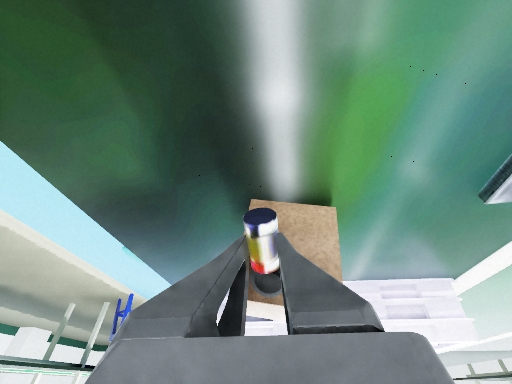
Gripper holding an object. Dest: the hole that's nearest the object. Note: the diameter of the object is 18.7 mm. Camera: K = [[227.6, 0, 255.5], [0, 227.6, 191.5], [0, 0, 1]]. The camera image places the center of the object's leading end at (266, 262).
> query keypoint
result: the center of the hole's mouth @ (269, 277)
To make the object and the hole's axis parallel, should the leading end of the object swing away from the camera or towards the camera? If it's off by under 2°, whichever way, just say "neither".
away
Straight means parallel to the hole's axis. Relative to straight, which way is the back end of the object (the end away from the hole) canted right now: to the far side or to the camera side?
Far side
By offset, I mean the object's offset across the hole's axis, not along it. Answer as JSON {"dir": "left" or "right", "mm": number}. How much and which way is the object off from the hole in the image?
{"dir": "left", "mm": 1.9}
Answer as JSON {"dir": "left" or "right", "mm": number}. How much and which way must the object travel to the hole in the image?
{"dir": "right", "mm": 1.9}
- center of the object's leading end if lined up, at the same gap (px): (269, 272)
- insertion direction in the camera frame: [0.04, 0.65, 0.76]
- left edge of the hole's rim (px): (253, 276)
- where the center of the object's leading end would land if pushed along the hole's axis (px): (266, 268)
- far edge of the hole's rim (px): (269, 261)
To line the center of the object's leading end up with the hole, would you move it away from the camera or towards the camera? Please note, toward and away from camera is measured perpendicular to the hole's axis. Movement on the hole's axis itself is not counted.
towards
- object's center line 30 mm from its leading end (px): (260, 221)
